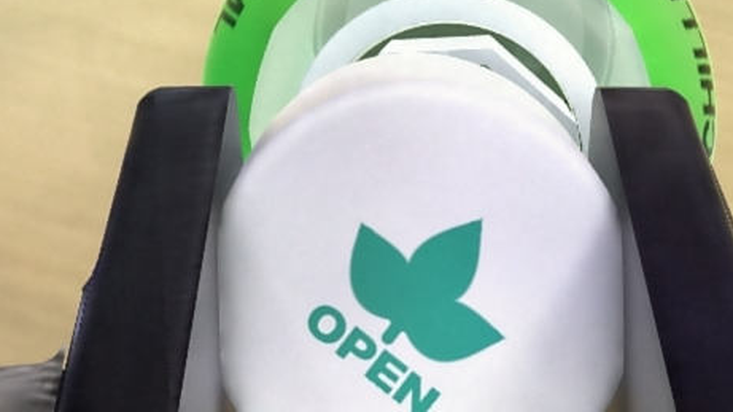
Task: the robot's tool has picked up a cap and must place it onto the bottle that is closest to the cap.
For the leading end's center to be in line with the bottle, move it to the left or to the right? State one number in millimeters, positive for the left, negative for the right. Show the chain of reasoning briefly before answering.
Leading end at [413, 232], bottle at [443, 186]
Gap along the axis ≈ 3.4 mm
Pushed straight on, it lands at [415, 224]
Its miss has a component of 28.4 px to the left
Scale that way ≈ 11.76 px/mm
Offset = 28.4 / 11.76 = 2.4 mm
So: -2.4
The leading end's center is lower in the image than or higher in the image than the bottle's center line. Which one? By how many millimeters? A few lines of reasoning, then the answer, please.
Leading end at [413, 232], bottle at [443, 186]
Gap along the axis ≈ 3.4 mm
Pushed straight on, it lands at [415, 224]
Its miss has a component of 38.9 px toward the bottom of the picture
Scale that way ≈ 11.72 px/mm
Offset = 38.9 / 11.72 = 3.3 mm
So: lower, 3.3 mm
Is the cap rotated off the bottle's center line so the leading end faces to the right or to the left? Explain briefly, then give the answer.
Leading end at [413, 232]
20 mm back along its center line: [417, 294]
If it were straight, that would be at [399, 295]
The difference has a component of 17.4 px to the right
At about 14.76 px/mm, that's 17.4 / 14.76 = 1.2 mm
Its back end leans asin(1.2 / 20) = 3° that way, so its leading end points to the left
So: left
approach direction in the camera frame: [0.11, 0.00, 0.99]
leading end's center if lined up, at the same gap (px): [442, 193]
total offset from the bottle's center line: 4.1 mm
